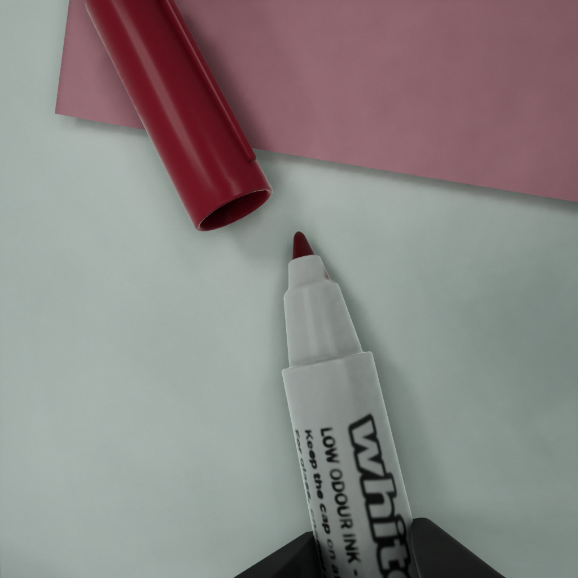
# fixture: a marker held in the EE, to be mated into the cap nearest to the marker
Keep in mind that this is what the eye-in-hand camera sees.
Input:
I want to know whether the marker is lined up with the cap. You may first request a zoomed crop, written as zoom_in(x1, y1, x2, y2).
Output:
zoom_in(140, 140, 400, 400)
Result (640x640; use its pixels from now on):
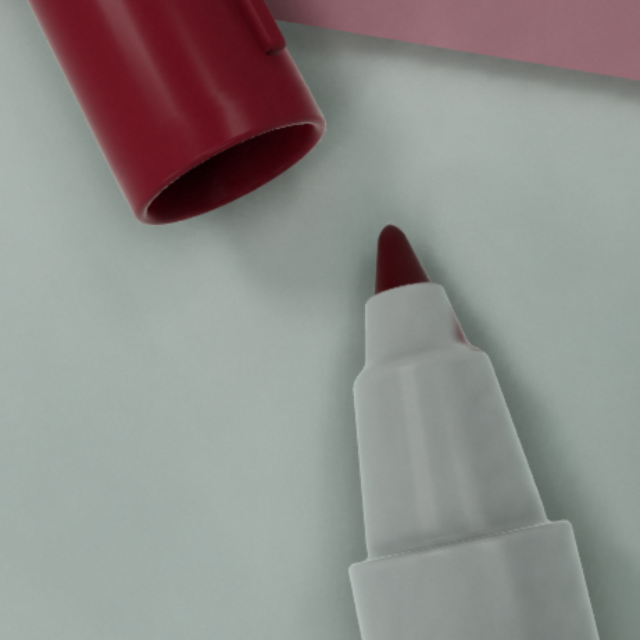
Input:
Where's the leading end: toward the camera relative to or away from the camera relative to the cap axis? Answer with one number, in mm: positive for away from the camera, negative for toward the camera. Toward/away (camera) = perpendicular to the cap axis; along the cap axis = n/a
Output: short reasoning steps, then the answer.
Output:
Leading end at (387, 221), cap at (234, 175)
Gap along the axis ≈ 7.7 mm
Pushed straight in, it lands at (342, 134)
Its miss has a component of 14.6 px away from the camera
Scale that way ≈ 3.17 px/mm
Offset = 14.6 / 3.17 = 4.6 mm
Answer: 4.6
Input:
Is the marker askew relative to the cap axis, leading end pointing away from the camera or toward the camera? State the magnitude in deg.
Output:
Away, 12°
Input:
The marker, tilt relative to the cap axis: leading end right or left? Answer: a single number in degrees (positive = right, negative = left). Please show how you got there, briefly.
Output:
Leading end at (387, 221)
20 mm back along its center line: (442, 474)
If it were straight, that would be at (507, 449)
The difference has a component of 69.8 px left
At about 13.24 px/mm, that's 69.8 / 13.24 = 5.3 mm
Its tail end leans asin(5.3 / 20) = 15° that way, so its leading end points right
Answer: 15
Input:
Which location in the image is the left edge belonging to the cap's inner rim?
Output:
(151, 219)
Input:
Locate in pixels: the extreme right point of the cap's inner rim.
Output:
(317, 130)
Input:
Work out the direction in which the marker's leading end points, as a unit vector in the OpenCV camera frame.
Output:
[-0.20, -0.96, 0.20]
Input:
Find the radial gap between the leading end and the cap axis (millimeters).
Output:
9.8 mm
